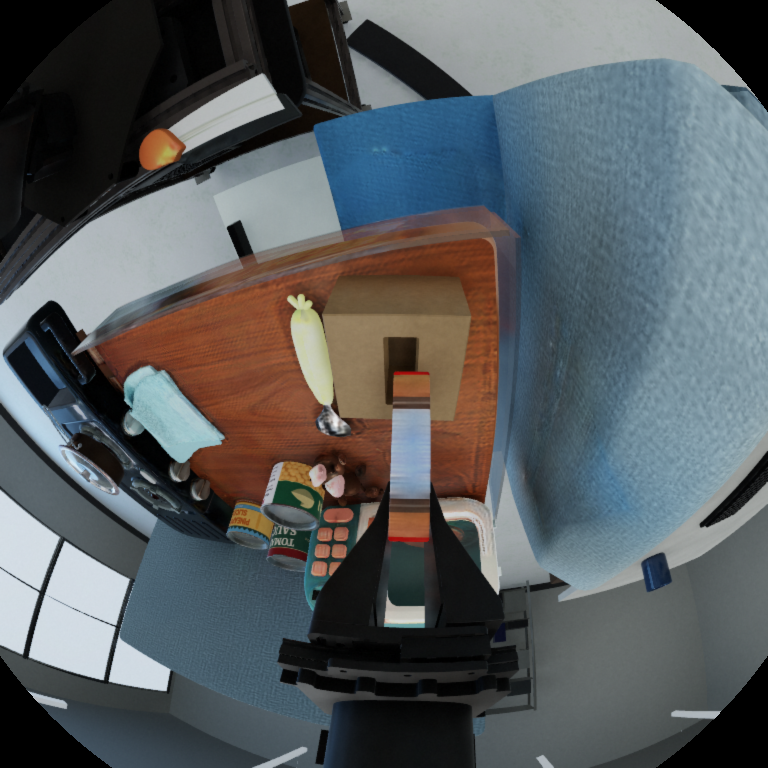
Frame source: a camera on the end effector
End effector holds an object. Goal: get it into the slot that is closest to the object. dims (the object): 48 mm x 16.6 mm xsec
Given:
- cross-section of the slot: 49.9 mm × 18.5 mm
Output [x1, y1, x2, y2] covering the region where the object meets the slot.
[210, 300, 530, 620]
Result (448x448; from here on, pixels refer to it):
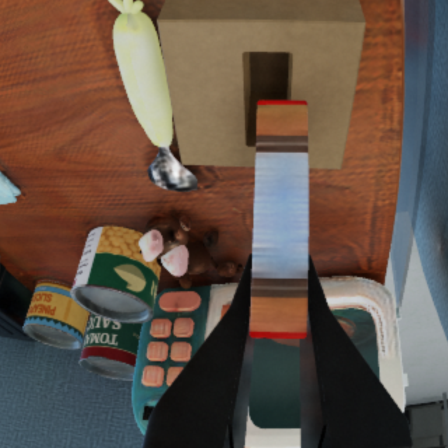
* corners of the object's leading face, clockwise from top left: x=257, y=98, x=307, y=99, x=301, y=147, x=262, y=146

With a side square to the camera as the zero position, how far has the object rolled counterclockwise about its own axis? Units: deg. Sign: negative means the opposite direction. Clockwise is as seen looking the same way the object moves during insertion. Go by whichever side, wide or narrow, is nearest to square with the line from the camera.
0
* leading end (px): x=282, y=126
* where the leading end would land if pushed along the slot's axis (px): x=282, y=103

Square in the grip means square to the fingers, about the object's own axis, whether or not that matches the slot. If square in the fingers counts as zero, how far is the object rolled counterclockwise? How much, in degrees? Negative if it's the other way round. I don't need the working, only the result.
1
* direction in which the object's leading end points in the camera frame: [0.04, -0.92, 0.38]

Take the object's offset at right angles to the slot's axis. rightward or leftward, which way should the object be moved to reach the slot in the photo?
leftward
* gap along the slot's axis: 12.9 mm
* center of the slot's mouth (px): x=267, y=103

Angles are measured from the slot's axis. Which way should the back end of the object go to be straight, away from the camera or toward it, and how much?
Toward the camera, 25 degrees.

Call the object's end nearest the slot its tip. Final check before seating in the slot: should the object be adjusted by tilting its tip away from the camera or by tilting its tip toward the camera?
It should be adjusted by tilting its tip 25° away from the camera.
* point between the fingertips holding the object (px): x=281, y=265
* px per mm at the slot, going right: 2.5
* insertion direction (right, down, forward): [0.06, -0.68, 0.73]
